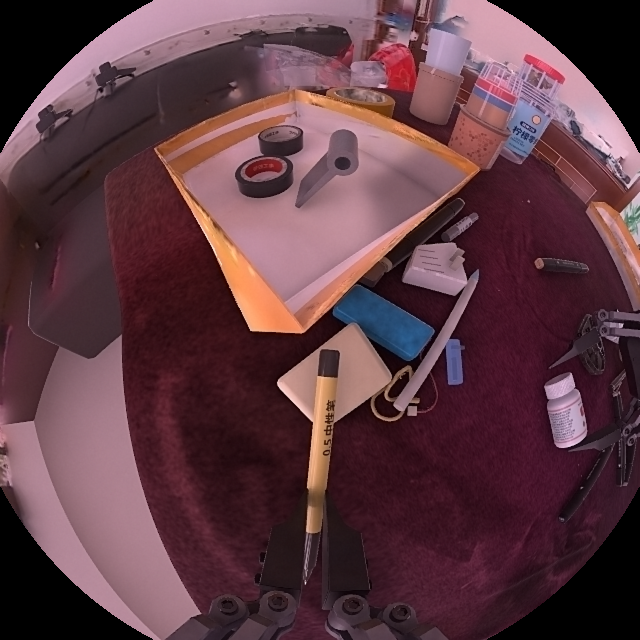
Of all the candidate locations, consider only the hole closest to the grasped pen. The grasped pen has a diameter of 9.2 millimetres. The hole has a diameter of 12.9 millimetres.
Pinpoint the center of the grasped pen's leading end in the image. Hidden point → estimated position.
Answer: [330, 350]
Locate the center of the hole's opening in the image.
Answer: [342, 163]
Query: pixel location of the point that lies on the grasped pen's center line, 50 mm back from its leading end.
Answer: [320, 456]
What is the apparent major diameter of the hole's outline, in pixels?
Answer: 16 px
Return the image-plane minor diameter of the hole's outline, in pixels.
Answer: 13 px
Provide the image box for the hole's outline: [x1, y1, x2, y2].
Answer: [334, 156, 350, 170]
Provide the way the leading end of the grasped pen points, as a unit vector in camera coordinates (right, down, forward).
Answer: [0.09, -0.98, 0.17]
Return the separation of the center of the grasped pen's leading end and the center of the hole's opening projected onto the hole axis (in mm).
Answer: 147 mm
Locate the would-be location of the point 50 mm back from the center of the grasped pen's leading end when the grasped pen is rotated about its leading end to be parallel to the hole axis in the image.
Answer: [320, 462]
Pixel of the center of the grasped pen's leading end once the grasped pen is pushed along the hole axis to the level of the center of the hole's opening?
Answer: [342, 163]
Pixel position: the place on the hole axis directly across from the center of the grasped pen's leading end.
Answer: [330, 350]
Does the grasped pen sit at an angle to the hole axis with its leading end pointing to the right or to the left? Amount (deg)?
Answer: right, 0.5 deg
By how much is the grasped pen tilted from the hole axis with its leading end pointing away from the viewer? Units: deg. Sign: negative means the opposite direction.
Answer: -12.7
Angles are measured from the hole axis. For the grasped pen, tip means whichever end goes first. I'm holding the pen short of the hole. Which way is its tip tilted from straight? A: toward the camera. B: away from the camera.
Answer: A
